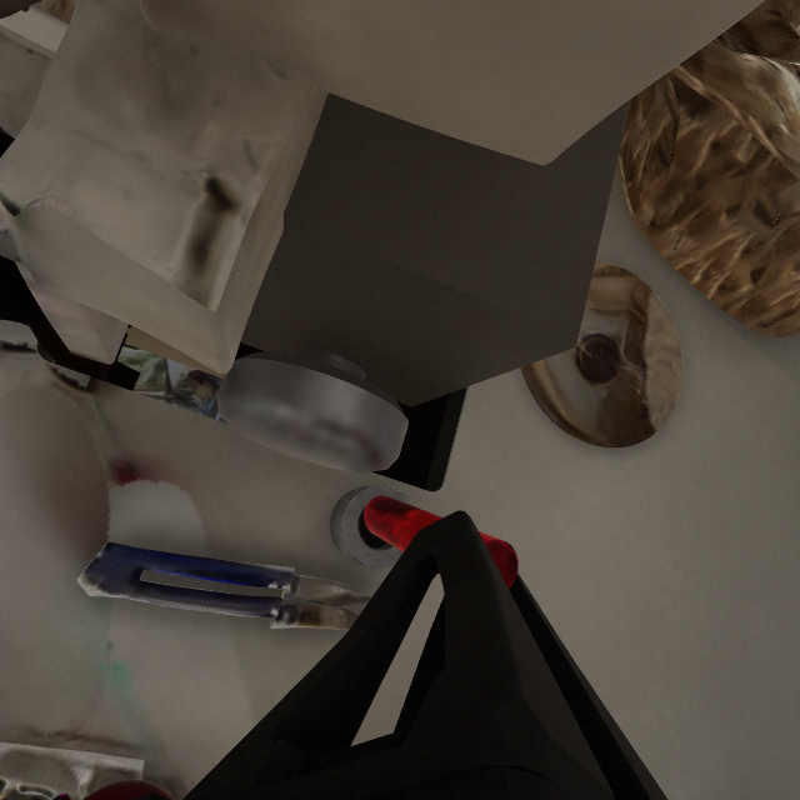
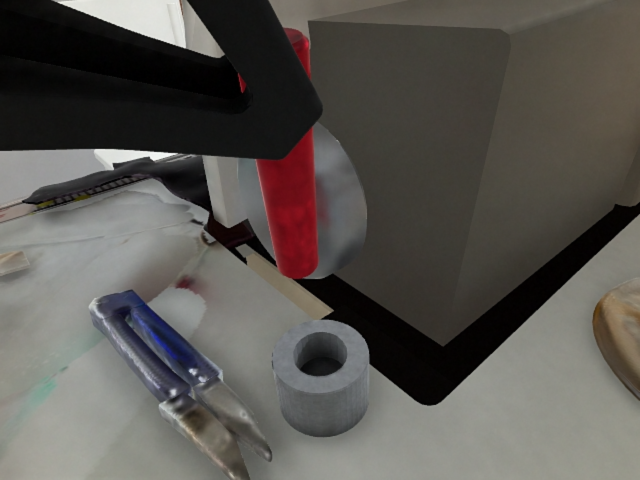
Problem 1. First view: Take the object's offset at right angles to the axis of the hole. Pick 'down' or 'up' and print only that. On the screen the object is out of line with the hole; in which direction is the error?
up

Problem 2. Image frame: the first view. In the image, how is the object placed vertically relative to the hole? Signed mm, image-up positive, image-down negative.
+4.1 mm

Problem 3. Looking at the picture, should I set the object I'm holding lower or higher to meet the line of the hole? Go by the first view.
lower

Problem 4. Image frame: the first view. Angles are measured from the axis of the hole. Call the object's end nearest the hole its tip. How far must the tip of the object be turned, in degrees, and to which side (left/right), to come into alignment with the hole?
6 degrees, right

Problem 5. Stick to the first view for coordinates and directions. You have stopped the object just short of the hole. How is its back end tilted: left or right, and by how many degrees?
Right, 6°

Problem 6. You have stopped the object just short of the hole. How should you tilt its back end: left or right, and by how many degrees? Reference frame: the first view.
Left, 6°

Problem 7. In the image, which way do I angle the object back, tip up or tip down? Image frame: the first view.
Tip down

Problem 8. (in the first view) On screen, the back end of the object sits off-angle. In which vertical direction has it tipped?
Down

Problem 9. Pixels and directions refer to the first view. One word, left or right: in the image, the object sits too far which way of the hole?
left
